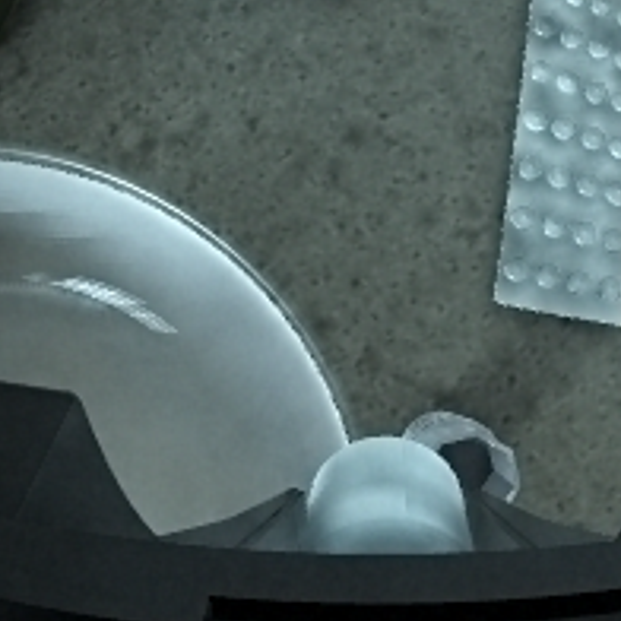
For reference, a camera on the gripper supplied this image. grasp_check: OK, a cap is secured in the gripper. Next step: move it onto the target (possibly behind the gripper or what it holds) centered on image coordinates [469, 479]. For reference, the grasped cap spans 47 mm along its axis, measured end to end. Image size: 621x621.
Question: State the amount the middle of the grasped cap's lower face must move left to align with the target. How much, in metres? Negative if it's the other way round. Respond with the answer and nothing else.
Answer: -0.019

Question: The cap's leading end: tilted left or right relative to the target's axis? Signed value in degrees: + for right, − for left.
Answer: 0

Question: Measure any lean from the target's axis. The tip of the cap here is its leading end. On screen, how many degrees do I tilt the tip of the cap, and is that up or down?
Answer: 15°, down

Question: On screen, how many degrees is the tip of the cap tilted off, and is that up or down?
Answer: 15°, up

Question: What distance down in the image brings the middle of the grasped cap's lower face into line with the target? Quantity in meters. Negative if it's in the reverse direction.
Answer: -0.001

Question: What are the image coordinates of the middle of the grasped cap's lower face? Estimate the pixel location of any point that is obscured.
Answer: [385, 499]

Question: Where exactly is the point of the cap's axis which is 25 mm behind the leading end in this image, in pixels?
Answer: [386, 548]

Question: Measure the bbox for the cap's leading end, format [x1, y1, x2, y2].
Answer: [312, 434, 458, 560]

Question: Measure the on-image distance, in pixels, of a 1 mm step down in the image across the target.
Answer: 4.0

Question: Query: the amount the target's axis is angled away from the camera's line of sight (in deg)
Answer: 8°

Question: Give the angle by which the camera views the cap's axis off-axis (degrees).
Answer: 22°

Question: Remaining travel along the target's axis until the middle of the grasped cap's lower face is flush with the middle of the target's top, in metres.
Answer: Unclear from nearly end-on: about 0.016 to 0.039 m. A look from the side would help.

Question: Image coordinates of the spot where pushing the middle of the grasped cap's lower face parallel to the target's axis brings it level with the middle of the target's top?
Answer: [385, 483]
